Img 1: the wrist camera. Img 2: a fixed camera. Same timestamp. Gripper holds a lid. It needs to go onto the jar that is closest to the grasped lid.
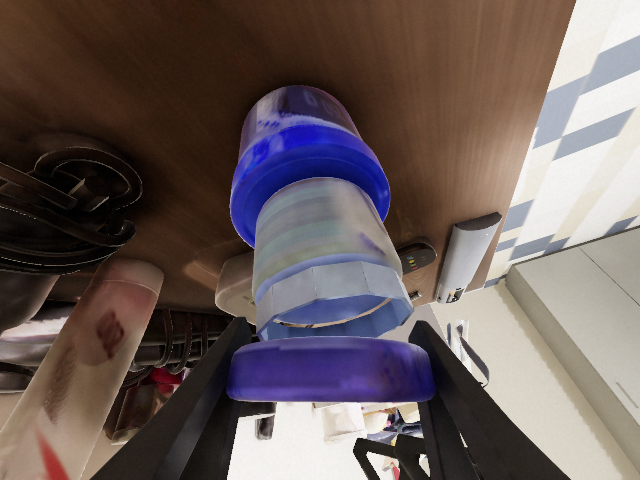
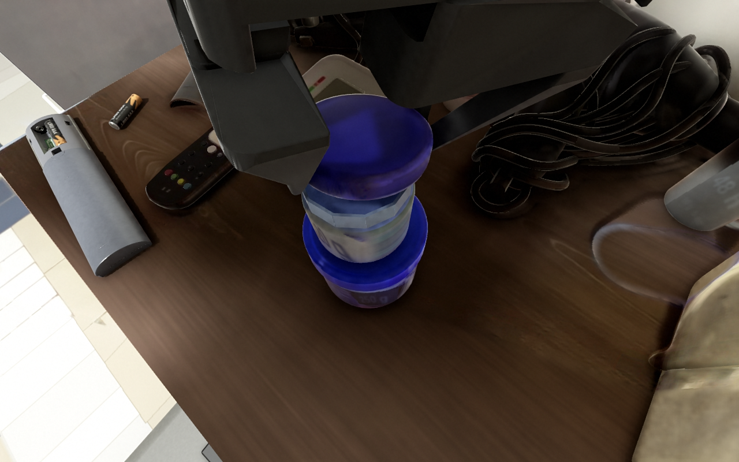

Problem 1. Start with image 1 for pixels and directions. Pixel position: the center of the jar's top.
[336, 329]

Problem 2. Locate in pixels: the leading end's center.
[330, 350]

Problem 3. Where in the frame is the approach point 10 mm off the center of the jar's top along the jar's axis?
[342, 360]

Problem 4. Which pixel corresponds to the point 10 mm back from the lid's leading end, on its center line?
[330, 385]

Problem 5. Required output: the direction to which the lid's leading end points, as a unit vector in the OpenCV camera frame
[0.02, -0.85, 0.53]

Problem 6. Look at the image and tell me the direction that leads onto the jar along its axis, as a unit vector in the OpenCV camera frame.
[-0.15, -0.77, 0.62]

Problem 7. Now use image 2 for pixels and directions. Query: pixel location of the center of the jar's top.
[354, 167]

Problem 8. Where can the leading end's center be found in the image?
[360, 155]

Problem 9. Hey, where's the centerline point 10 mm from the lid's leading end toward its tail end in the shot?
[360, 135]

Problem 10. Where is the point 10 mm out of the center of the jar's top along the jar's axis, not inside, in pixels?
[353, 152]

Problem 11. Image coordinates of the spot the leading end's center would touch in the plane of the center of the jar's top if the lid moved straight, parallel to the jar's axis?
[361, 164]

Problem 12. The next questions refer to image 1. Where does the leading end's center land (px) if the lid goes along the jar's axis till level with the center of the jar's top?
[327, 330]

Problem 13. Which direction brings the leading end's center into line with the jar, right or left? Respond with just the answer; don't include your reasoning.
Right

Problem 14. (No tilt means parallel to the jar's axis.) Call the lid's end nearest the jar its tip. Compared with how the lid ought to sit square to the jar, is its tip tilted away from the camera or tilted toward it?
Toward it

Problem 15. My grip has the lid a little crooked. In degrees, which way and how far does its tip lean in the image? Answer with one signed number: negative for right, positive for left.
-10°

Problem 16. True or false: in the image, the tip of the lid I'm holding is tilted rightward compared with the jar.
True

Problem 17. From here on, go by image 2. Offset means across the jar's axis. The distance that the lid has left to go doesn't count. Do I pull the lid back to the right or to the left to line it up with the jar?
left
